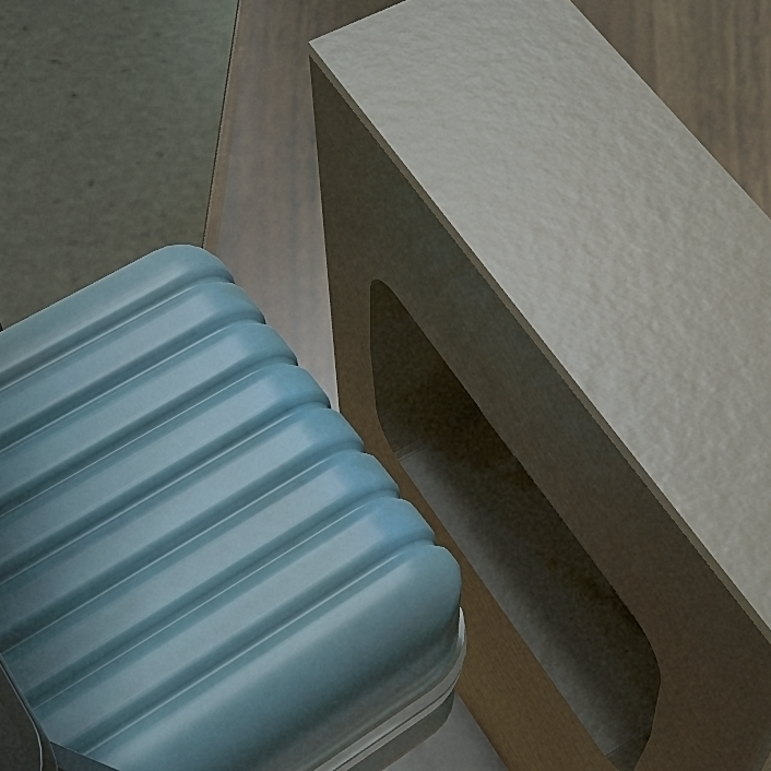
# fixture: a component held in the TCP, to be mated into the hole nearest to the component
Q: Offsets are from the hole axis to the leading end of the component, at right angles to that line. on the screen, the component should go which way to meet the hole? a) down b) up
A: a
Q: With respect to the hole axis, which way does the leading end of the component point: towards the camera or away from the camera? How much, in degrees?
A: 1° away
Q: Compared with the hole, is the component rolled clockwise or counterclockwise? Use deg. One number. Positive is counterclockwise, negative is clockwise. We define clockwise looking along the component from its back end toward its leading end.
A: -1
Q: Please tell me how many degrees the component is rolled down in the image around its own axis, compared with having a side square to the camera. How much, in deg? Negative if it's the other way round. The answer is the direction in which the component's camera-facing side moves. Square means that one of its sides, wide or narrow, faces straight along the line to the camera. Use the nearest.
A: -25
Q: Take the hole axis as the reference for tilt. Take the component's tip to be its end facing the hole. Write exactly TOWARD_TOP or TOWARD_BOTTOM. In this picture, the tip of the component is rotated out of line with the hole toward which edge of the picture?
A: TOWARD_TOP
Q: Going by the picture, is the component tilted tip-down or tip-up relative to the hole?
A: tip-up
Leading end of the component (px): (346, 463)
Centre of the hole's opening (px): (500, 528)
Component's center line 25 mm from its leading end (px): (201, 551)
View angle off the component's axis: 76°
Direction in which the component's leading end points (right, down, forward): [0.80, -0.48, 0.36]
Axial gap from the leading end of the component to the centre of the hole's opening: 16.0 mm
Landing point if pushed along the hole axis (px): (438, 415)
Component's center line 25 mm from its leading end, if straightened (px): (196, 543)
